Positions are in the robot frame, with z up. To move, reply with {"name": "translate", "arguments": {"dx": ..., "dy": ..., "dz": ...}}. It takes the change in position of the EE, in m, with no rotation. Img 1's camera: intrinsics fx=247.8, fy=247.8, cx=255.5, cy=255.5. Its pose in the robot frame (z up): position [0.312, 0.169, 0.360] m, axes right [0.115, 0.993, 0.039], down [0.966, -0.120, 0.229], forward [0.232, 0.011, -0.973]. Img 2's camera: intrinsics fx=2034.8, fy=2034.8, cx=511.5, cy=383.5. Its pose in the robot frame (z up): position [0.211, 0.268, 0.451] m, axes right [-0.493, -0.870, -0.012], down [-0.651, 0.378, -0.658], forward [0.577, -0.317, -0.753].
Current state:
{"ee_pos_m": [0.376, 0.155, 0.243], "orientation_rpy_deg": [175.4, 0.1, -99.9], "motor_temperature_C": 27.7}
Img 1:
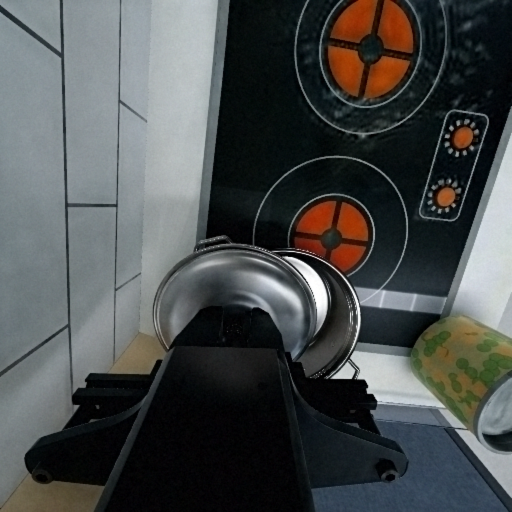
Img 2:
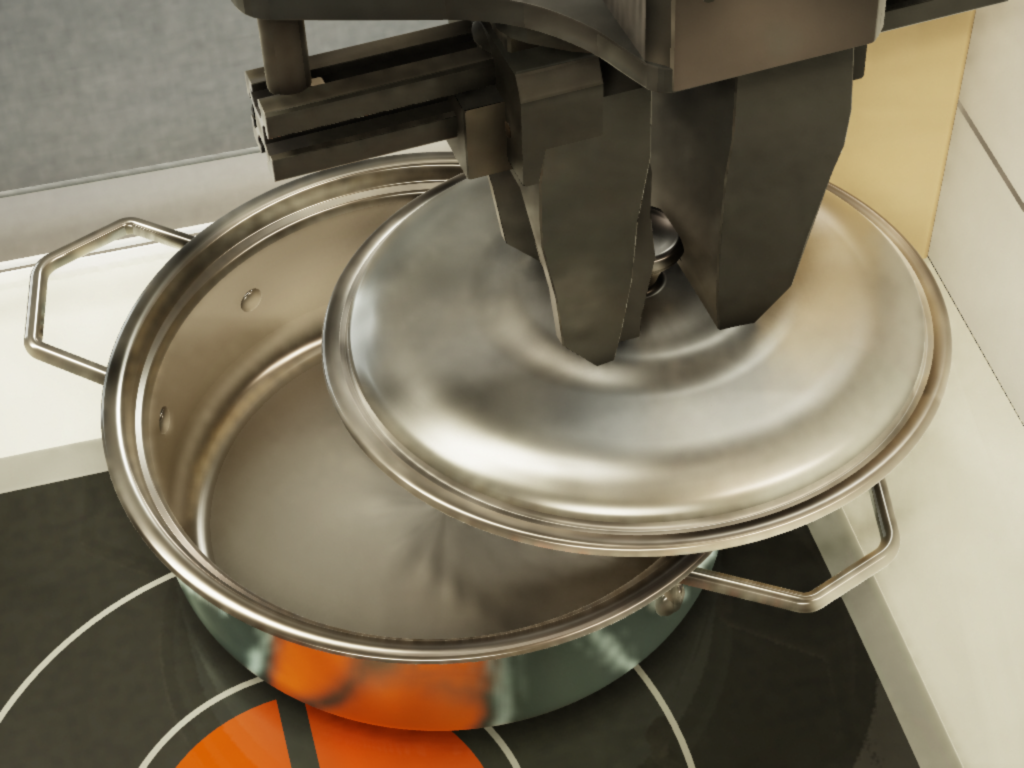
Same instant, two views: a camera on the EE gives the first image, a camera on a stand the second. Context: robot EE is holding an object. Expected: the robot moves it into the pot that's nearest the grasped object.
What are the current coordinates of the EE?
[0.376, 0.155, 0.243]
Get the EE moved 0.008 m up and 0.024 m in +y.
{"name": "translate", "arguments": {"dx": 0.000, "dy": 0.024, "dz": 0.008}}
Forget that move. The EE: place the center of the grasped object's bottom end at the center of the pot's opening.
{"name": "translate", "arguments": {"dx": 0.013, "dy": 0.025, "dz": -0.009}}
